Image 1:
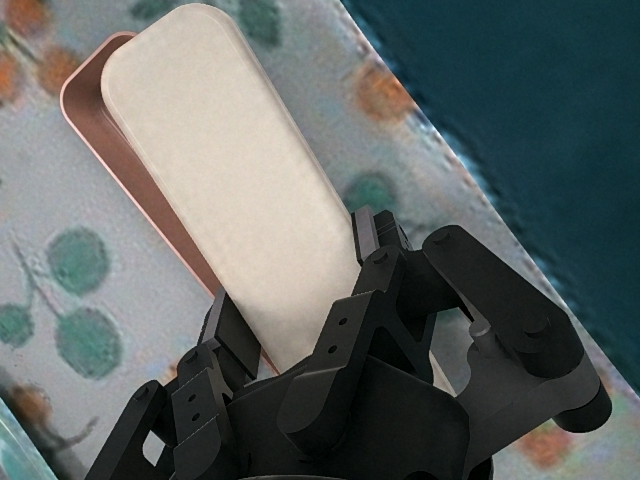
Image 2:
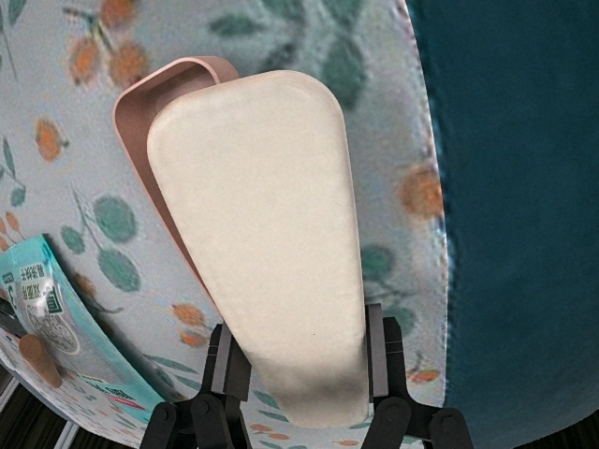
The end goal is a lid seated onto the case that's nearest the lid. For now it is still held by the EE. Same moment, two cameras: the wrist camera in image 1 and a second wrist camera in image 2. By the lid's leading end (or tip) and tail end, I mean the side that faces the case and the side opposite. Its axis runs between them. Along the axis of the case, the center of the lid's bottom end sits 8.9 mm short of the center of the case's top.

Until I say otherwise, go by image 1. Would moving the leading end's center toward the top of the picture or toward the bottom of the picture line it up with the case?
up

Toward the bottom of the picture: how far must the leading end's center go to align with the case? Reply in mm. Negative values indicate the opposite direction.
-3.3

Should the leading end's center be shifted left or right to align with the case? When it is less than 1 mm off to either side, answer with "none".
left

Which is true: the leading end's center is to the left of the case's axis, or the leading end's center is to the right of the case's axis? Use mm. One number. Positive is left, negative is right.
-22.8

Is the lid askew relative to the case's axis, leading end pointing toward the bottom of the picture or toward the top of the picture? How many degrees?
1° up

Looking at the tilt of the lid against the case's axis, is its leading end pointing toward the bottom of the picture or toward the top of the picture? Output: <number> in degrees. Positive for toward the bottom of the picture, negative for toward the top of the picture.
-1

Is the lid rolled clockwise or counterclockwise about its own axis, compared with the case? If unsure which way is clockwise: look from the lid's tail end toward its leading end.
clockwise

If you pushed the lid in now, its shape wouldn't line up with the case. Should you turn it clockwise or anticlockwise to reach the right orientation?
Turn it anticlockwise.
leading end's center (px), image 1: x=305, y=280
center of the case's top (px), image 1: x=251, y=262
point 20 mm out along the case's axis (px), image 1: x=235, y=277
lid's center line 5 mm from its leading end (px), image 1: x=304, y=284
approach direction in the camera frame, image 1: [0.16, -0.22, 0.96]
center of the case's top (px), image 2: x=257, y=302
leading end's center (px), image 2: x=303, y=339
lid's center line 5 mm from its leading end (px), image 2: x=302, y=349
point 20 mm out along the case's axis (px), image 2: x=246, y=339
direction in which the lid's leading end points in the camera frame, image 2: [0.06, -0.55, 0.83]
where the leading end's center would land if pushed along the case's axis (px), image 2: x=305, y=323
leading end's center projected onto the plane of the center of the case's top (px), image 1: x=309, y=273

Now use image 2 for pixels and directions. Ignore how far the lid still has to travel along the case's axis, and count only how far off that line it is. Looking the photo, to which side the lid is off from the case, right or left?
Right

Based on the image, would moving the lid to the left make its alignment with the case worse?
No

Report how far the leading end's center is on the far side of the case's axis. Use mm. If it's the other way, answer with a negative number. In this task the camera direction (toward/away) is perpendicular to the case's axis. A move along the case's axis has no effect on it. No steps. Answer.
7.2
